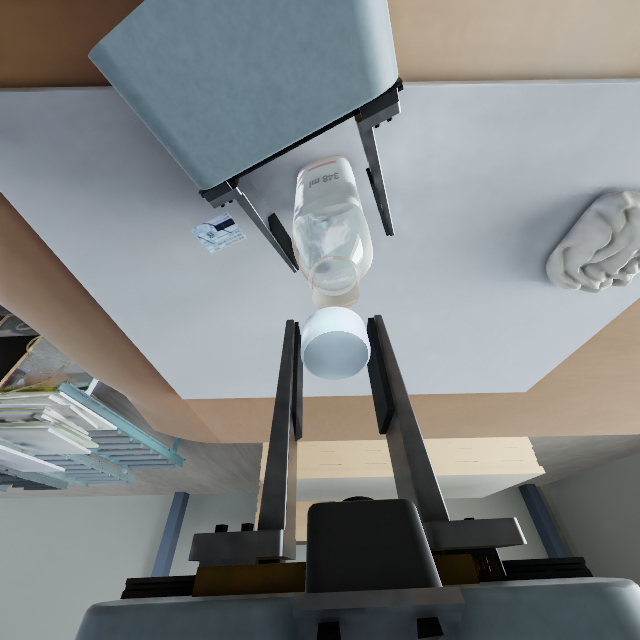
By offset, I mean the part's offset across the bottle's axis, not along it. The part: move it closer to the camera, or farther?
Farther

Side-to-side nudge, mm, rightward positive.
3 mm

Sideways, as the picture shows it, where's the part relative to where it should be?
Too far left

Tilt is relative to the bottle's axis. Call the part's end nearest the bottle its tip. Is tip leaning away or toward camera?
away

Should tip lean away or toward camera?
toward
